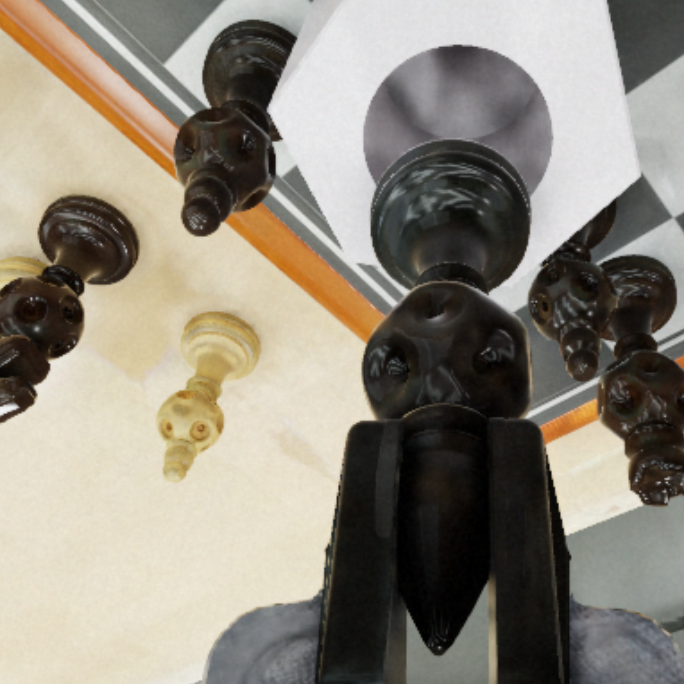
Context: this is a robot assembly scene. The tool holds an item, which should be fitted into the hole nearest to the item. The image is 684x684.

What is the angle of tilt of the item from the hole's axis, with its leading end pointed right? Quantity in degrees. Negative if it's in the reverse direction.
-1

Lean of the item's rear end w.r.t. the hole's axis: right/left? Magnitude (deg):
Right, 1 deg

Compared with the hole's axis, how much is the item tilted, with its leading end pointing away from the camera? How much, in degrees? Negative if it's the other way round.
1

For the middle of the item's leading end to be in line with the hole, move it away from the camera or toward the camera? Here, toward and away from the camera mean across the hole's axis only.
Toward

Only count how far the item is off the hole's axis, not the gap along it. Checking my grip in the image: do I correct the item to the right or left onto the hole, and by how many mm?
Right, 0.6 mm

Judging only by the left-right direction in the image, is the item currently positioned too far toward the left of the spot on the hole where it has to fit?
Yes

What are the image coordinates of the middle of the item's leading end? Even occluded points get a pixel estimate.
(451, 212)

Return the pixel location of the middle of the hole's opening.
(458, 145)

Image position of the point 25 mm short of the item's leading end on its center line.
(450, 291)

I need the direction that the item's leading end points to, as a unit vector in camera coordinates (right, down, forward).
[0.03, -0.71, 0.70]

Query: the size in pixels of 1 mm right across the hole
5.4

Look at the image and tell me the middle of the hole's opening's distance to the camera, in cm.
14.8 cm

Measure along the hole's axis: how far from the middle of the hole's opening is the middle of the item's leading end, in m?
0.0025 m

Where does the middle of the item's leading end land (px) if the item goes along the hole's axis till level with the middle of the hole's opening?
(452, 205)

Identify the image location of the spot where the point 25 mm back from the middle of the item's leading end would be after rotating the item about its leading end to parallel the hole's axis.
(448, 292)
